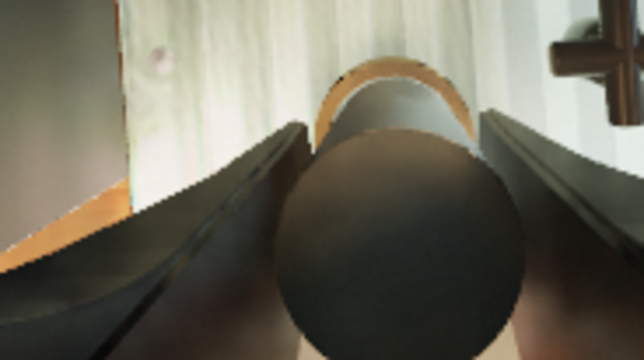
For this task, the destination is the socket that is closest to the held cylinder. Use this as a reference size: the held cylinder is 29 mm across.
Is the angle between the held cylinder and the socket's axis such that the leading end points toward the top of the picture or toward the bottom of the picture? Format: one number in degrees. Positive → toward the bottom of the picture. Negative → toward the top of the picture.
3

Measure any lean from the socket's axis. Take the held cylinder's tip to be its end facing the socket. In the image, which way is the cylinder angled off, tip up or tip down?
Tip down

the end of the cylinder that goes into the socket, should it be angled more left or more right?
left

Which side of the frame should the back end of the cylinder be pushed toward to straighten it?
Right

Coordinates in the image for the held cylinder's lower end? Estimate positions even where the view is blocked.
(395, 139)

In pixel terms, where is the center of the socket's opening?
(394, 142)

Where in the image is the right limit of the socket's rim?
(460, 142)

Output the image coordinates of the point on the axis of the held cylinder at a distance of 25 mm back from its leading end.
(396, 157)

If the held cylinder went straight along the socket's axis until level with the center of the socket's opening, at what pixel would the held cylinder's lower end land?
(394, 132)

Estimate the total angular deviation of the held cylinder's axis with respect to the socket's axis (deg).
3
